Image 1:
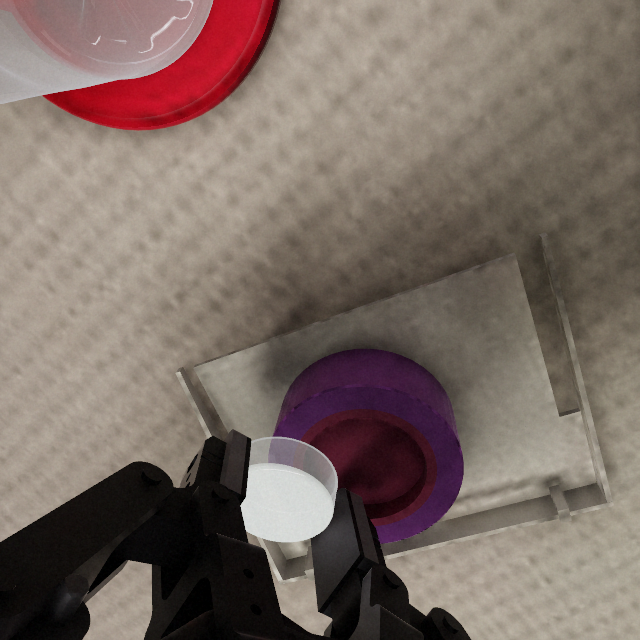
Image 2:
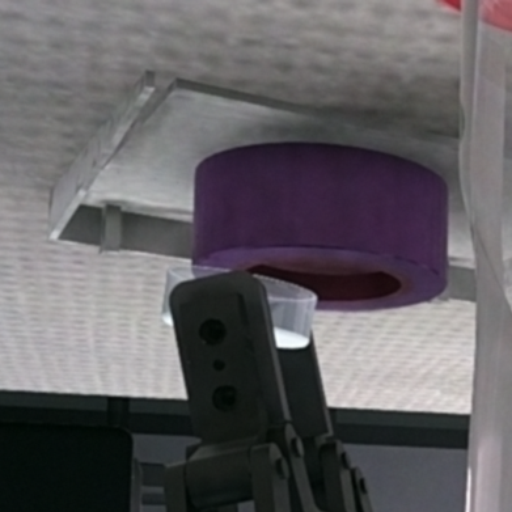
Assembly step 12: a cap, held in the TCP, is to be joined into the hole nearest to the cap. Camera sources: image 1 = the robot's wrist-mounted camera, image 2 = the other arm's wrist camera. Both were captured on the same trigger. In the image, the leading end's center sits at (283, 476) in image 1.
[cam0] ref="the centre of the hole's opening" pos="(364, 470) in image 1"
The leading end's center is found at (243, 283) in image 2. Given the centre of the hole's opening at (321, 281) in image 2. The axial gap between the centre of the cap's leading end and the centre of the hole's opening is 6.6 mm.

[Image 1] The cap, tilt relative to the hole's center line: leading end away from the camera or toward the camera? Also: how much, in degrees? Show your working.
If it were straight, the cap would be seen about 39° from end-on
It's seen about 49° from end-on
Its rear end leans 49 - 39 = 10° away from the camera, so its leading end points toward the camera
Answer: Toward, 10°

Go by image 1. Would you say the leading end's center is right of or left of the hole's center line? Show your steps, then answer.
Leading end at (283, 476), hole at (364, 470)
Gap along the axis ≈ 6.6 mm
Pushed straight in, it lands at (286, 464)
Its miss has a component of 77.8 px left
Scale that way ≈ 2.86 px/mm
Offset = 77.8 / 2.86 = 27.2 mm
Answer: Left

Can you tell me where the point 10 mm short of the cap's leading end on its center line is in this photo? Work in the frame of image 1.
(278, 500)

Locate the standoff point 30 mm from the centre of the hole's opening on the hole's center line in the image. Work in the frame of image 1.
(361, 533)

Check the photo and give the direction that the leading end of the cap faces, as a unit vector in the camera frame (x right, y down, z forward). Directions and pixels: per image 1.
[0.12, -0.53, 0.84]

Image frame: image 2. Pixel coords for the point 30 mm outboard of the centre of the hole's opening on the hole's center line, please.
(319, 390)

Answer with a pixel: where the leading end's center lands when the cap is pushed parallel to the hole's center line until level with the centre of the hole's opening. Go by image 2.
(244, 258)
